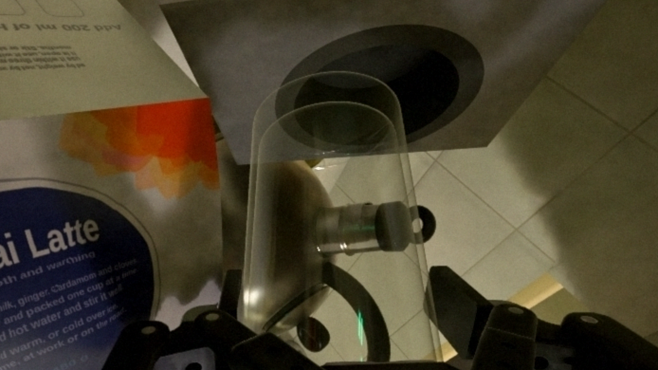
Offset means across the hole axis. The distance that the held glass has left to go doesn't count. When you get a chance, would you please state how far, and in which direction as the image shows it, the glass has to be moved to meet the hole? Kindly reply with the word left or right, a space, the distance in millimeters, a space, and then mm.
right 22.8 mm
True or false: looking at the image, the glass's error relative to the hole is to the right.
False
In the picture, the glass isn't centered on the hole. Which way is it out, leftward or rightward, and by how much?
Leftward, 22.8 mm
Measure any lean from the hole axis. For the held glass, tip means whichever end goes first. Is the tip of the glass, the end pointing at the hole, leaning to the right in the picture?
No
